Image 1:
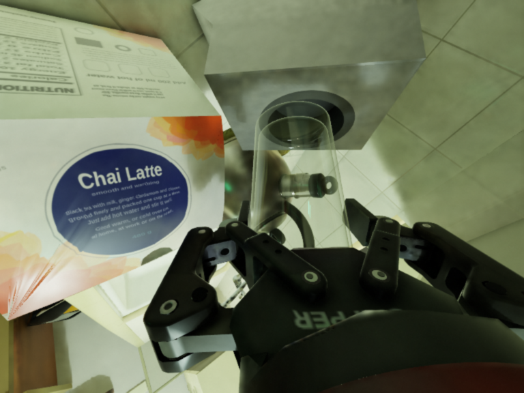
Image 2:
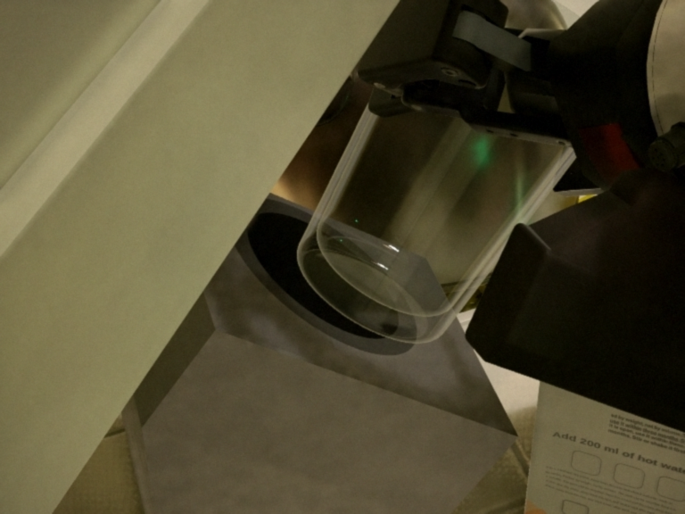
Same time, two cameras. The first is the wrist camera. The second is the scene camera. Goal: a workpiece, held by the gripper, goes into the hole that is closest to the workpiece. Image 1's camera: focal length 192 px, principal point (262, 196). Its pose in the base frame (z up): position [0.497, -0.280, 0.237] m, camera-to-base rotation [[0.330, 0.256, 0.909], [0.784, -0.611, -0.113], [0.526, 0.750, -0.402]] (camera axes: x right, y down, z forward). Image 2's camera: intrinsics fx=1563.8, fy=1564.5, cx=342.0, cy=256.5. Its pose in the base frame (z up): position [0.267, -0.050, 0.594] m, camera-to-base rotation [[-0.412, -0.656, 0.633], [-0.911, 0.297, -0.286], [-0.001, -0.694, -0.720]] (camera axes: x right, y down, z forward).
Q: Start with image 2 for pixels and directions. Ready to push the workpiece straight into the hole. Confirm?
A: No. Swing the workpiece's tail end 7 degrees right, pivoting on its leading end. Shift the workpiece 19 mm left and 4 mm away from the camera. Then guide it straight in.

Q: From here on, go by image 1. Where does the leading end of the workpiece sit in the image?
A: (291, 123)

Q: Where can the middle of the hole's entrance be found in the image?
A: (304, 126)

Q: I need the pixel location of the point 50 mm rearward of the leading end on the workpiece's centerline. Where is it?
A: (294, 173)

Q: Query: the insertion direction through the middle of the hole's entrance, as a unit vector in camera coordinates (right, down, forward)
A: [0.08, -0.97, 0.24]

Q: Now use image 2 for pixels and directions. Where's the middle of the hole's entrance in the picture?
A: (324, 274)

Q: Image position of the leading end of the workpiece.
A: (367, 294)

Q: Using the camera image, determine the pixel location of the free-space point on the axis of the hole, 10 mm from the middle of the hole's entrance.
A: (337, 256)

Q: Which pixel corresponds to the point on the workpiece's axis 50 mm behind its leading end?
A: (428, 194)

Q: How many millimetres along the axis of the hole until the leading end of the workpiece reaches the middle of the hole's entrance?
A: 7 mm

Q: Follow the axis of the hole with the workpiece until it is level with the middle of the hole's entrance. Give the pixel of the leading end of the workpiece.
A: (358, 306)

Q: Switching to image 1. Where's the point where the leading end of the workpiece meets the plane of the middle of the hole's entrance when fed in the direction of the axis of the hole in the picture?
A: (291, 117)

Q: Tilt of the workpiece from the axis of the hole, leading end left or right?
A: Left

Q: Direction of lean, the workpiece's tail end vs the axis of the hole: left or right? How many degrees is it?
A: Right, 5 degrees
